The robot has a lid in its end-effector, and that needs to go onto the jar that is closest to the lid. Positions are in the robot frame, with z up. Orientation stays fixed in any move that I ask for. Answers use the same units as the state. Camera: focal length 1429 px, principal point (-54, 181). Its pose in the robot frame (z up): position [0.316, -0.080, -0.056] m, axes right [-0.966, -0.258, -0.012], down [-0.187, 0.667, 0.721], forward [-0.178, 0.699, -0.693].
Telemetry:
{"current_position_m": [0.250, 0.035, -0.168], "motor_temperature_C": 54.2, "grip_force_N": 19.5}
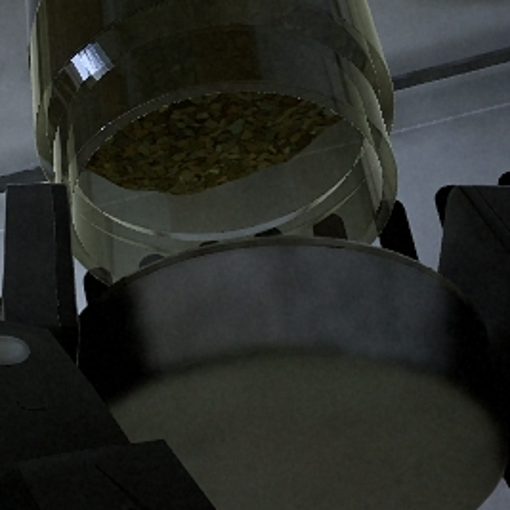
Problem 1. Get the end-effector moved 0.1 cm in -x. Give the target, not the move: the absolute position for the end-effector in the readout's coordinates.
[0.249, 0.035, -0.168]
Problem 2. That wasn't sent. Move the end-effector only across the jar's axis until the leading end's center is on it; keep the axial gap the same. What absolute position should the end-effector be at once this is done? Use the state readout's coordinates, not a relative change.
[0.252, 0.034, -0.168]
